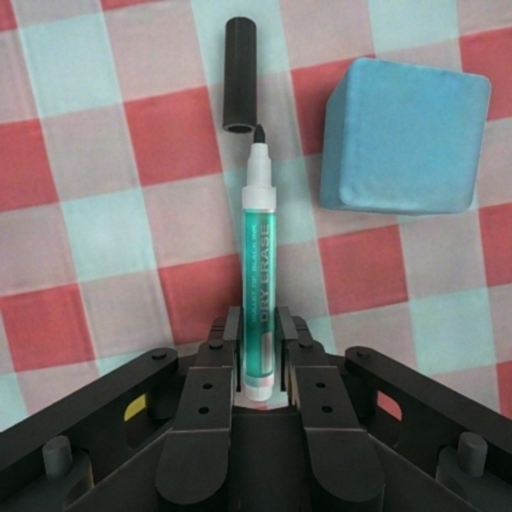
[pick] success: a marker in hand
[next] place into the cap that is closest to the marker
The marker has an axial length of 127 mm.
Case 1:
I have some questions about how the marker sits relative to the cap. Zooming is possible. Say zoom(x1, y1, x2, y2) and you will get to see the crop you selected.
zoom(200, 80, 320, 200)
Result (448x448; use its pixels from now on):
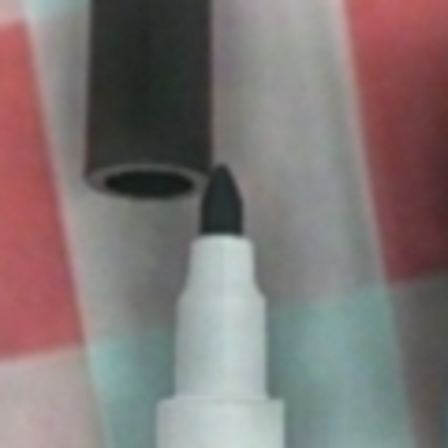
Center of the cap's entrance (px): (149, 183)
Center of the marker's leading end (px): (221, 165)
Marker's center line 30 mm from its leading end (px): (221, 432)
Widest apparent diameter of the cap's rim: 89 px
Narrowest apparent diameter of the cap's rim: 26 px
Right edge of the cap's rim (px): (194, 184)
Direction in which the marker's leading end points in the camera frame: [0.00, -0.98, -0.19]
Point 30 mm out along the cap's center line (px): (146, 432)
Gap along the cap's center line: 0.6 mm
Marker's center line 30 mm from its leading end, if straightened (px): (217, 431)
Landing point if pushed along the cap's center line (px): (221, 159)
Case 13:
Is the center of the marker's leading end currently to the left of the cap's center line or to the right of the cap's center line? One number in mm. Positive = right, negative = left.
8.5
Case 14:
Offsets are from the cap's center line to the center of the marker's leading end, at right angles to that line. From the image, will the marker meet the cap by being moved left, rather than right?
Yes
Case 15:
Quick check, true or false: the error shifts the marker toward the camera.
True
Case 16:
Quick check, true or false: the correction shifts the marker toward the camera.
False
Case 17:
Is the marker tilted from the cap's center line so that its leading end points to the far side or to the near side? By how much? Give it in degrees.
Near side, 5°
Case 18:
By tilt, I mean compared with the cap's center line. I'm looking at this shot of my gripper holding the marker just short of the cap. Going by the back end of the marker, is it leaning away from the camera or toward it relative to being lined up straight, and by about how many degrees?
Away from the camera, 5°
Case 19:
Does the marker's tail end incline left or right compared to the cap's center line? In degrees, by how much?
Right, 1°
